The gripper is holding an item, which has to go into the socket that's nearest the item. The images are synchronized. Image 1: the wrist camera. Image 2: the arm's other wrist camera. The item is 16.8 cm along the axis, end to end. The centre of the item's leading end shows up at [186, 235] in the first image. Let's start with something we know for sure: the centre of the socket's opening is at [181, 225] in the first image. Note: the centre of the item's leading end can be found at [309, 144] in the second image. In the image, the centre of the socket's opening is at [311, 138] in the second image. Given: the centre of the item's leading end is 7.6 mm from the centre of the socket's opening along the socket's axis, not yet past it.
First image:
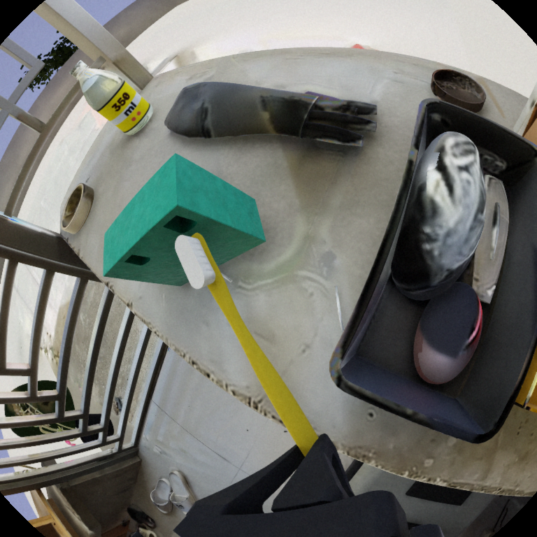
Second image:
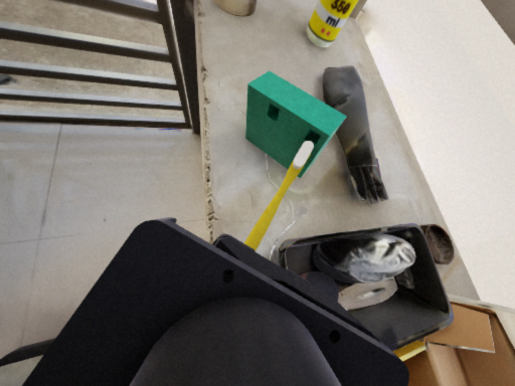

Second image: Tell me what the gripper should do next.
Swing the item's tail end 12° left and 12° towards the camera, pivoting on its leading end. Move the item 2 mm left and 1 mm towards the camera. Then push it straight in.
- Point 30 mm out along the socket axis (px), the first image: [186, 276]
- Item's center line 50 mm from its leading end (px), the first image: [228, 321]
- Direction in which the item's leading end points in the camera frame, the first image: [-0.48, -0.86, 0.17]
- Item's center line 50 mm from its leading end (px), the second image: [285, 185]
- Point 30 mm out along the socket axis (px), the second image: [295, 155]
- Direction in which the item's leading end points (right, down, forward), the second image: [0.52, -0.84, 0.19]
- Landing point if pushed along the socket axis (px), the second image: [312, 140]
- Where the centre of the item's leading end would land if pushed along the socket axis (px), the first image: [185, 224]

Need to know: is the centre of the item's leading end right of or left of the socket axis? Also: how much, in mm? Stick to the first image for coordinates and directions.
Right, 3 mm

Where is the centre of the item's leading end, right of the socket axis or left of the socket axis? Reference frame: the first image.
Right
